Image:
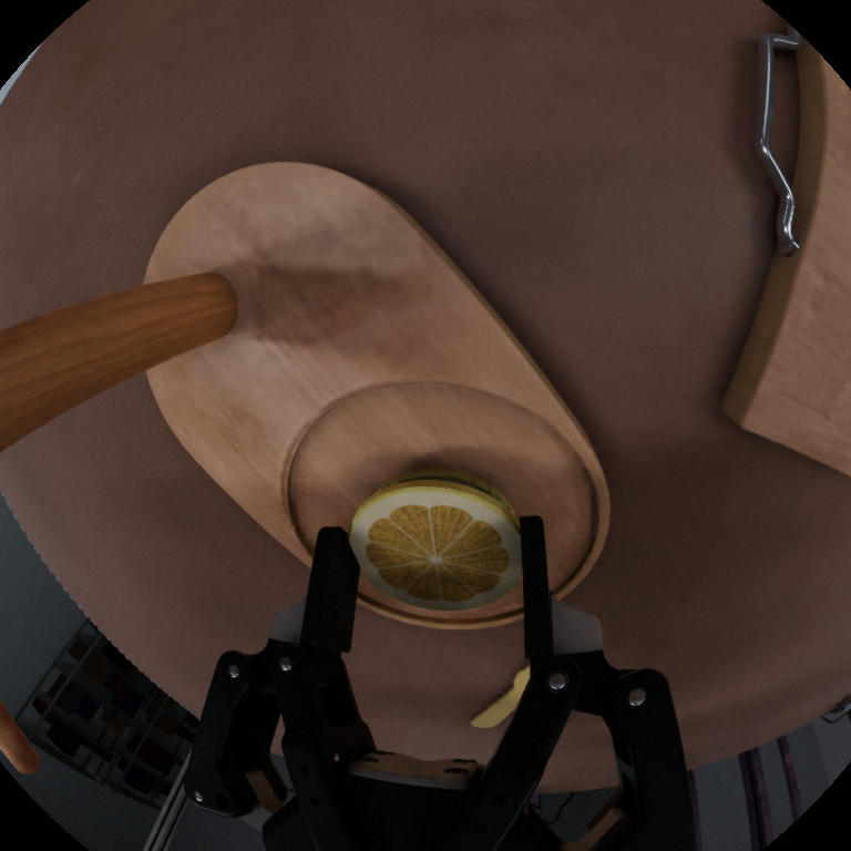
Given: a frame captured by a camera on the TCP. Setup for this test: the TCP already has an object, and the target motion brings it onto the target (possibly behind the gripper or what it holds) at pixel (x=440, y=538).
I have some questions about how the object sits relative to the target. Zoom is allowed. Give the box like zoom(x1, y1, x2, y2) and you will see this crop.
zoom(320, 360, 600, 640)
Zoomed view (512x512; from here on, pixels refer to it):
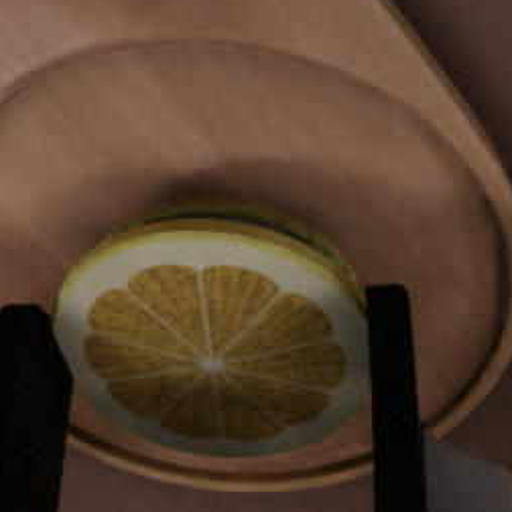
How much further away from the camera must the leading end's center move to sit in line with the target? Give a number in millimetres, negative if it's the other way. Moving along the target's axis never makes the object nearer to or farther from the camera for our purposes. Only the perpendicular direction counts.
8.9
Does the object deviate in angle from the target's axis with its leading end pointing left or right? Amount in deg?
0 deg
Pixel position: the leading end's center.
(215, 347)
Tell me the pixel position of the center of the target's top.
(219, 326)
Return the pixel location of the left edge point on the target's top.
(80, 297)
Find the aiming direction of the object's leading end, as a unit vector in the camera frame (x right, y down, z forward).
[0.16, -0.46, 0.88]
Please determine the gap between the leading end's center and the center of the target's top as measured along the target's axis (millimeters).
14.6 mm
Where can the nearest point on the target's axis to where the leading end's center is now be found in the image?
(209, 379)
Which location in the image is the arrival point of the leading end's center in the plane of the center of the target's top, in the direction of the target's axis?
(225, 294)
